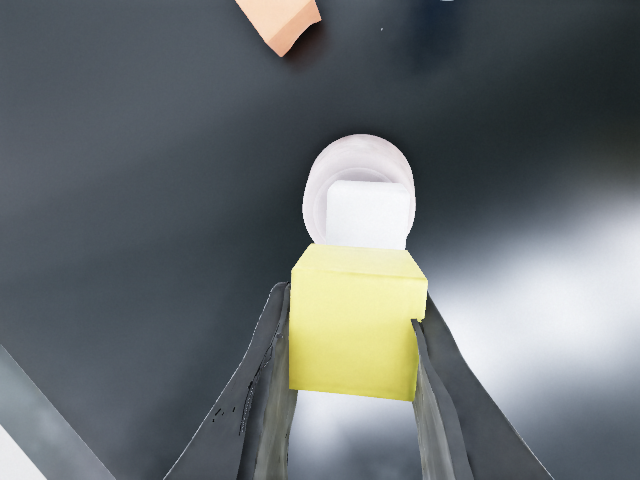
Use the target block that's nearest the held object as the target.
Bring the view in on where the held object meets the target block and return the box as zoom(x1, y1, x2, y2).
zoom(240, 160, 500, 420)
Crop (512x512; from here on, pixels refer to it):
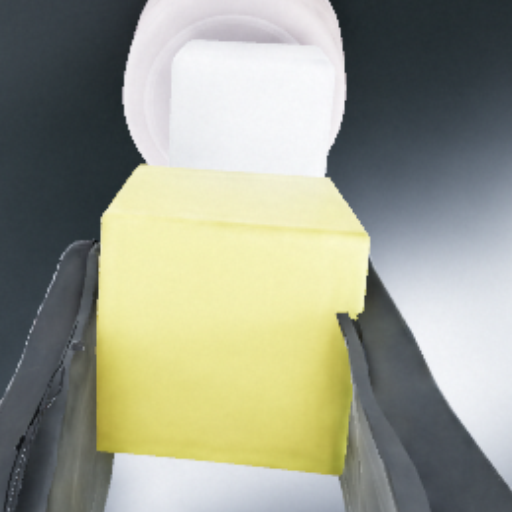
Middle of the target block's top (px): (248, 135)
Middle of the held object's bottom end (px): (226, 262)
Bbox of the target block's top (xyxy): [168, 56, 337, 212]
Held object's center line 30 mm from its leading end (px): (224, 337)
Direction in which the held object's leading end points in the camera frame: [0.11, -0.19, 0.98]
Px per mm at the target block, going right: 4.8
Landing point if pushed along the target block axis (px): (229, 213)
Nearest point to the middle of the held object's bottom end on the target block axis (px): (249, 171)
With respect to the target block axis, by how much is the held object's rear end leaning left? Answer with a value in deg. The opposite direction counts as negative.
-1
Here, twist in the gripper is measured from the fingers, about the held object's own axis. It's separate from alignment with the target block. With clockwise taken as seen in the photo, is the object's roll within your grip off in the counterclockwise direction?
No
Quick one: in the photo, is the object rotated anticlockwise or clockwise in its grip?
It's rotated clockwise in its grip.
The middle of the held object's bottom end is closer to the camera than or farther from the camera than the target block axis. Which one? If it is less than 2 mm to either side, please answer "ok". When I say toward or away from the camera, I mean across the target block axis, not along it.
Farther
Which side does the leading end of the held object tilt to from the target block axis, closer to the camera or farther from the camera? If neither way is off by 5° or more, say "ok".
Farther
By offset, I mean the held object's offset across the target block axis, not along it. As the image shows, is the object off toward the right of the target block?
No
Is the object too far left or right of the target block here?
left
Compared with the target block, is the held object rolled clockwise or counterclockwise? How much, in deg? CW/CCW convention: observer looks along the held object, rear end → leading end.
0°
